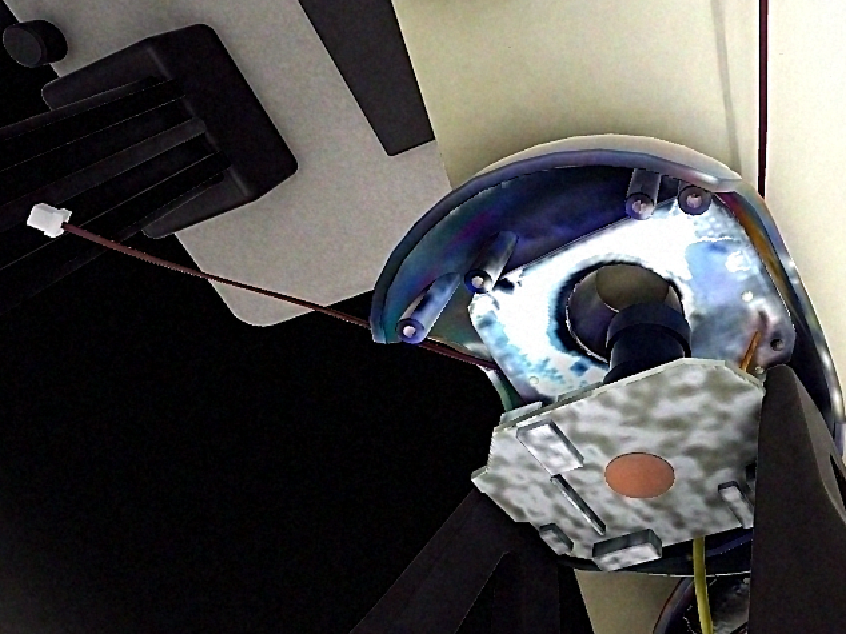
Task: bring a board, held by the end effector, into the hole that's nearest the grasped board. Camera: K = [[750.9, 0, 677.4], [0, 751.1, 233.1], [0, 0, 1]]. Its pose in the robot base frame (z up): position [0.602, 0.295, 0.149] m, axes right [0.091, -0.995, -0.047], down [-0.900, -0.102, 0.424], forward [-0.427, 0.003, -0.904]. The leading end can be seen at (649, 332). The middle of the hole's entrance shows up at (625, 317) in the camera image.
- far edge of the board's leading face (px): (643, 362)
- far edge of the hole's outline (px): (617, 366)
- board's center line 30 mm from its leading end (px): (641, 458)
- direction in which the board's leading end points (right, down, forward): [0.02, -0.57, 0.82]
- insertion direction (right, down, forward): [0.05, -0.42, 0.90]
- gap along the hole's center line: 5.2 mm
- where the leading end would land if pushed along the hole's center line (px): (651, 318)
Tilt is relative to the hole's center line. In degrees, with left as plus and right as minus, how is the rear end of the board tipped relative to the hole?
-3°
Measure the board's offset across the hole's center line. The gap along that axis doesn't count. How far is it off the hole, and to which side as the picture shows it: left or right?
5.3 mm to the right
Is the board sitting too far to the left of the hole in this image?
No
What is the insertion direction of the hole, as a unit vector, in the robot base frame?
[0.00, 0.00, -1.00]
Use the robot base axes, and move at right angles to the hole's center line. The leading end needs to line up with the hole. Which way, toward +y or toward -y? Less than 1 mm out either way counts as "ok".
+y
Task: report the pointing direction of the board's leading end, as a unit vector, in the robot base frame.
[0.17, 0.04, -0.98]
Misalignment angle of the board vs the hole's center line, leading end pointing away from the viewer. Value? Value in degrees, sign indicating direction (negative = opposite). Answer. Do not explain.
-9
